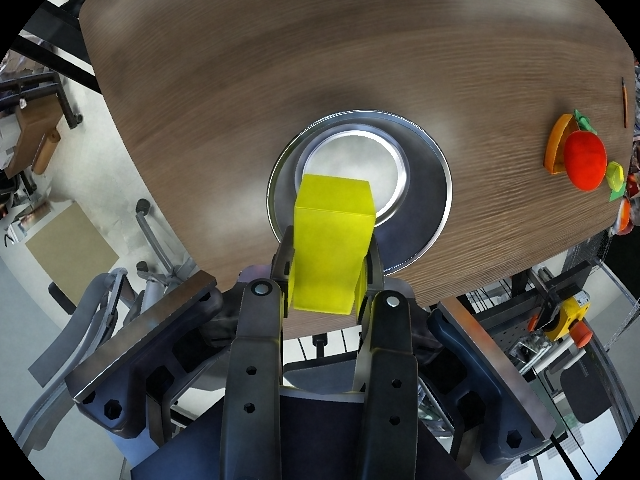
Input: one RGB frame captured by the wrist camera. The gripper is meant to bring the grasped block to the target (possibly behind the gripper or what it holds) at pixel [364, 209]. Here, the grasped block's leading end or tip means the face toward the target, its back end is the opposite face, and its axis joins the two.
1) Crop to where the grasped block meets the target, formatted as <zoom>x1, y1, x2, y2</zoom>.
<zoom>170, 30, 560, 420</zoom>
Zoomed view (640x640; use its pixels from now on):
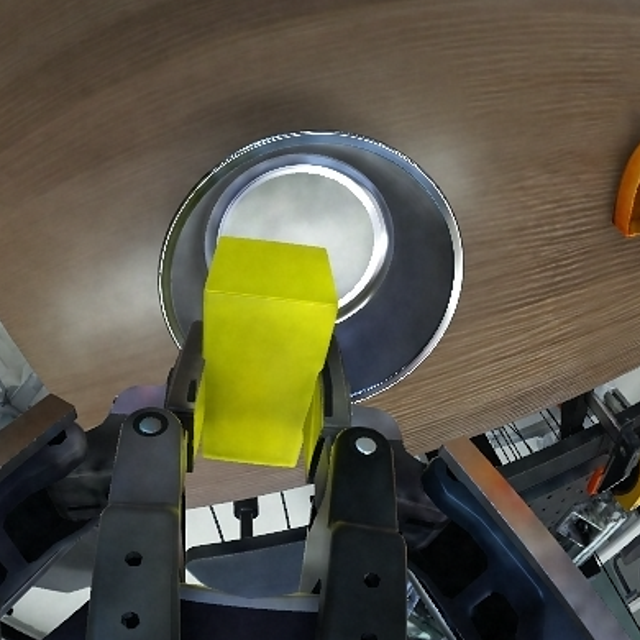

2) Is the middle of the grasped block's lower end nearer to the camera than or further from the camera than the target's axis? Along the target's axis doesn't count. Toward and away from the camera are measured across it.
nearer

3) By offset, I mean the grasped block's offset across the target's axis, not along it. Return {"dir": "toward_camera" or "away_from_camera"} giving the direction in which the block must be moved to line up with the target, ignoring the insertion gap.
{"dir": "away_from_camera"}

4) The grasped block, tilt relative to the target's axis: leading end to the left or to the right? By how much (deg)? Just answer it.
right, 6°

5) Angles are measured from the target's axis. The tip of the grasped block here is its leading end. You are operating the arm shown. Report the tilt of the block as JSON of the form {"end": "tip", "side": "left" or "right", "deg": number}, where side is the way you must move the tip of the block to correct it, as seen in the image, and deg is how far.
{"end": "tip", "side": "left", "deg": 6}

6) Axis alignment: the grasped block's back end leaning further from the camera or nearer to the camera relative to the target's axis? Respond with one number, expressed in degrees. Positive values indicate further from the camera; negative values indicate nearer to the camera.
2

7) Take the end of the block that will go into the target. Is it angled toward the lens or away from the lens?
Toward the lens

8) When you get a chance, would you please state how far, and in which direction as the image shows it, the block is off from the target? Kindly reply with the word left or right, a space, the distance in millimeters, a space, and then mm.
left 21 mm

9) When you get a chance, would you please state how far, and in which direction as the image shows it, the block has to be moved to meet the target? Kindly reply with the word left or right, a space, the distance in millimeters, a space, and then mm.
right 21 mm

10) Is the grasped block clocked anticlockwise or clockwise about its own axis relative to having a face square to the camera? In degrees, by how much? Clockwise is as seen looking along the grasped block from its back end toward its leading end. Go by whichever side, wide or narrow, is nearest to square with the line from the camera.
clockwise, 3°

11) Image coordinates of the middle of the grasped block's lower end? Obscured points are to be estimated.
(262, 328)

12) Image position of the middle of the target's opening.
(319, 294)

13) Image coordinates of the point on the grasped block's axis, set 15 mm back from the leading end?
(260, 359)

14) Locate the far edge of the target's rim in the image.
(339, 404)

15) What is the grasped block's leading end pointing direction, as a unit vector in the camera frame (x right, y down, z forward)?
[0.07, -0.61, 0.79]

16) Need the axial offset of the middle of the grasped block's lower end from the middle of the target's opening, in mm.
25 mm

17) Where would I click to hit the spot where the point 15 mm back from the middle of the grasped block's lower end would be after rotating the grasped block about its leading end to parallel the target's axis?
(265, 357)

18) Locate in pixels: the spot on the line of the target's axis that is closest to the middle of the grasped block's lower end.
(333, 331)

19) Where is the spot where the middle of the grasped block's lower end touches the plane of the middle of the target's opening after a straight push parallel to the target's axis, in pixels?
(258, 291)
